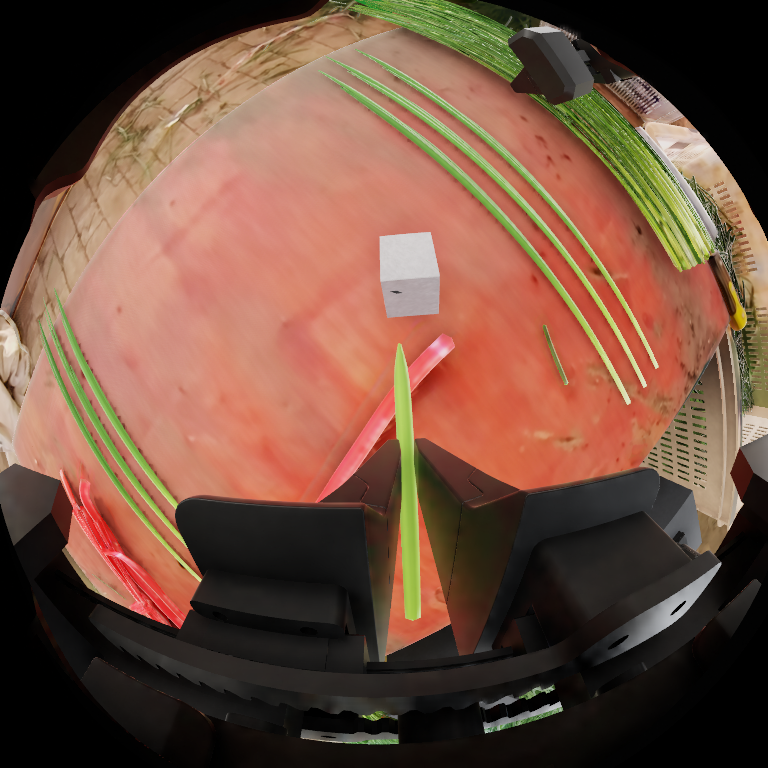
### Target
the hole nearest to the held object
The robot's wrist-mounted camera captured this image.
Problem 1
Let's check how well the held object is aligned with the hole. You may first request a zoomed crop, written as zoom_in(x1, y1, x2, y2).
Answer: zoom_in(290, 270, 450, 430)
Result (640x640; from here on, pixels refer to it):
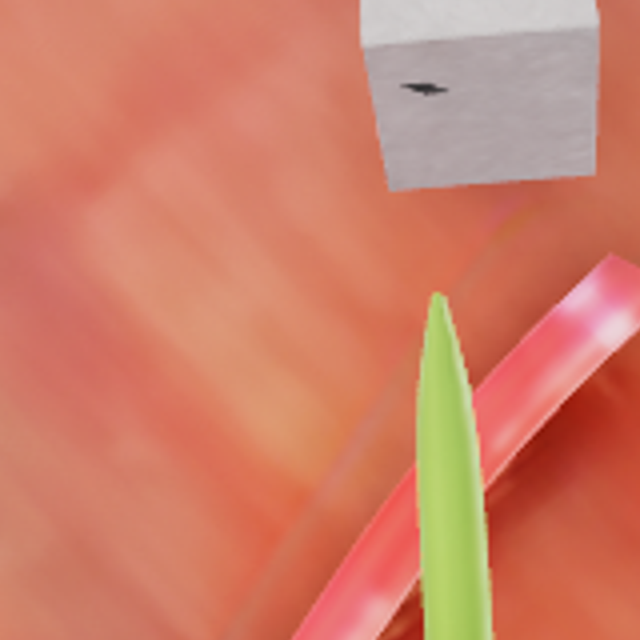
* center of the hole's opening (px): (426, 88)
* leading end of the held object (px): (438, 292)
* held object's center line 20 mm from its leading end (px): (448, 454)
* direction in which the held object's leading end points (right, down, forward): [-0.03, -0.89, 0.46]
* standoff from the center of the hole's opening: 33.3 mm
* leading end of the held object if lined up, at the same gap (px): (439, 303)
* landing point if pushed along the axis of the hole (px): (425, 77)

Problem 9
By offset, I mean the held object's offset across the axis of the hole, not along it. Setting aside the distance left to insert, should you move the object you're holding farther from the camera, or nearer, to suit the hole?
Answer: Farther

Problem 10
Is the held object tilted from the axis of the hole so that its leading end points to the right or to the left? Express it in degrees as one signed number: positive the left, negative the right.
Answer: 1

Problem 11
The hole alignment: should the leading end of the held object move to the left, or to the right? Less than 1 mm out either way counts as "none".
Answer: none
